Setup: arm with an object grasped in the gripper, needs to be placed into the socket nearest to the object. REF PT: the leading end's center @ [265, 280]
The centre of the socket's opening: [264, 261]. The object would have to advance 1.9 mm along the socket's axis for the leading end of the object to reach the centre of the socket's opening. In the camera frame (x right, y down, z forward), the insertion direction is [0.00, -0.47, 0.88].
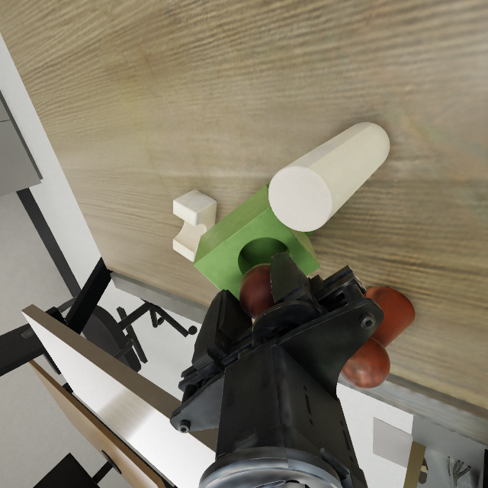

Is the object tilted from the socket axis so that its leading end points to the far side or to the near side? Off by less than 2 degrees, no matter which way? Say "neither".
Far side

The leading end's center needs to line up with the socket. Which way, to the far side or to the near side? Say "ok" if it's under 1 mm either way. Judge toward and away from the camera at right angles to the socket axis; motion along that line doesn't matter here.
Near side

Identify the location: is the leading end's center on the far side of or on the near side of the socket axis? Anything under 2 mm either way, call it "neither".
Far side

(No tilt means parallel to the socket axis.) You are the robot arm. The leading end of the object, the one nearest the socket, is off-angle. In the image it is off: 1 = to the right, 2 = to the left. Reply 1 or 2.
1

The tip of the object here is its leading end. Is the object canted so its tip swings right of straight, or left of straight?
Right
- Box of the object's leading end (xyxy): [245, 262, 286, 298]
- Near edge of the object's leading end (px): [263, 262]
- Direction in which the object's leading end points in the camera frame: [0.06, -0.40, 0.91]
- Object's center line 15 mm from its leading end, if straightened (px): [267, 295]
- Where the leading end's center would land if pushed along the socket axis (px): [265, 279]
